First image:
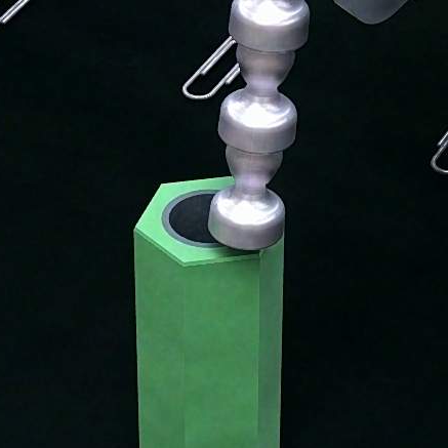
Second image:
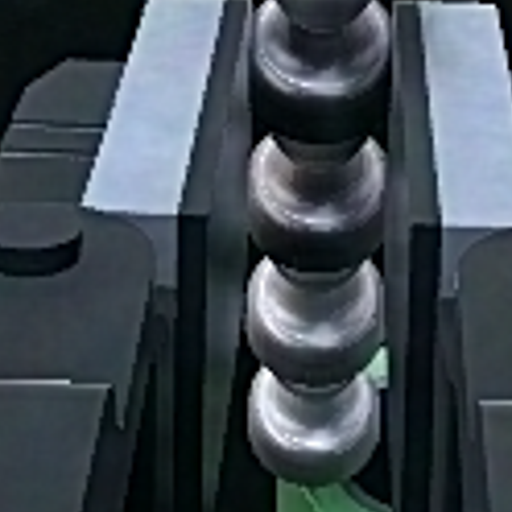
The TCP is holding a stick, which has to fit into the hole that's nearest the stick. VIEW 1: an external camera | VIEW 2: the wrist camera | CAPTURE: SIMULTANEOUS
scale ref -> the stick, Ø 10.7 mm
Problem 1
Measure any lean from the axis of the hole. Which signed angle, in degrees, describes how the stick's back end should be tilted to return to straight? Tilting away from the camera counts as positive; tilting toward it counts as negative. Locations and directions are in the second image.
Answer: +7°

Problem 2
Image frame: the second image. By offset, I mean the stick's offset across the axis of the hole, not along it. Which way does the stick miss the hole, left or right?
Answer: left

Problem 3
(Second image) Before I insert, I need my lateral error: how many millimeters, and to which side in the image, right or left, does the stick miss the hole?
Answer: 8.0 mm, left
